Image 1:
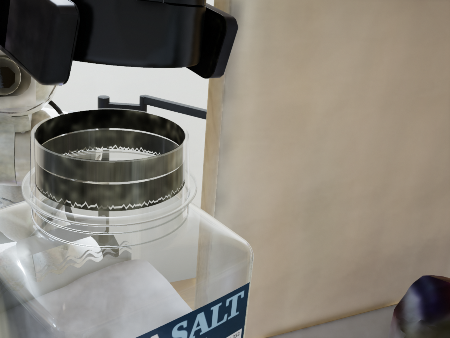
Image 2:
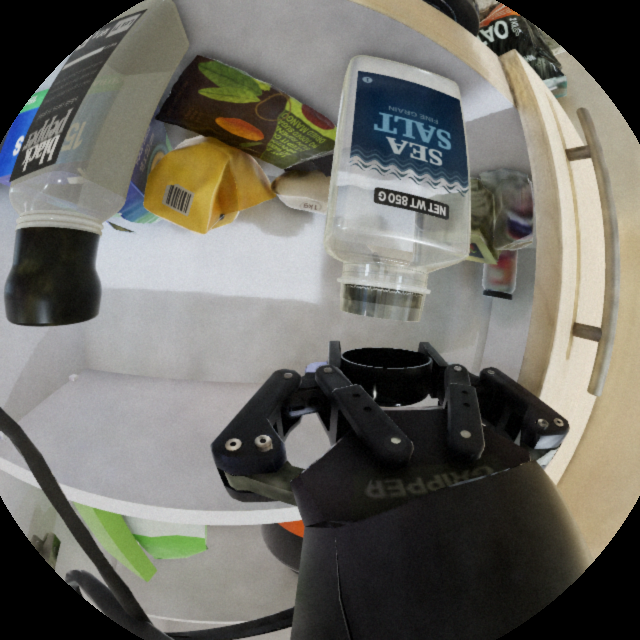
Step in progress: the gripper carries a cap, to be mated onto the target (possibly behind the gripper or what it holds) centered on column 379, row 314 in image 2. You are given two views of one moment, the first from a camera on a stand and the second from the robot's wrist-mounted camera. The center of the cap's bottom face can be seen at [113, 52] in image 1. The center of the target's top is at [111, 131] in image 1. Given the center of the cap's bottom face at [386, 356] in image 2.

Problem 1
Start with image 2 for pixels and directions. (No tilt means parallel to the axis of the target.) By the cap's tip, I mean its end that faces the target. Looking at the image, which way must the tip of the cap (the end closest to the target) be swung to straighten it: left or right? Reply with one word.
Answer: right

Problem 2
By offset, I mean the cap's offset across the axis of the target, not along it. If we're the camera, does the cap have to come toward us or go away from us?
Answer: away from us

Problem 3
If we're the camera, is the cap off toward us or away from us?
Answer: toward us

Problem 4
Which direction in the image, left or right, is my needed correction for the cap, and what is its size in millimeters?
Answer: Left, 7.5 mm

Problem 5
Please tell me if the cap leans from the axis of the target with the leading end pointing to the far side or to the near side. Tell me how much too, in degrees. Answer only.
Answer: 1° to the far side
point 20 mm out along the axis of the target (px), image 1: [111, 69]
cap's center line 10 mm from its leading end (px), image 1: [115, 20]
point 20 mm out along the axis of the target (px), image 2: [375, 347]
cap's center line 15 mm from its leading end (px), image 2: [384, 380]
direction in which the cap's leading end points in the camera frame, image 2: [0.02, -1.00, -0.08]
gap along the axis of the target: 22.8 mm
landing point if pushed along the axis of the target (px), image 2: [392, 317]
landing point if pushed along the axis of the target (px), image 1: [113, 121]
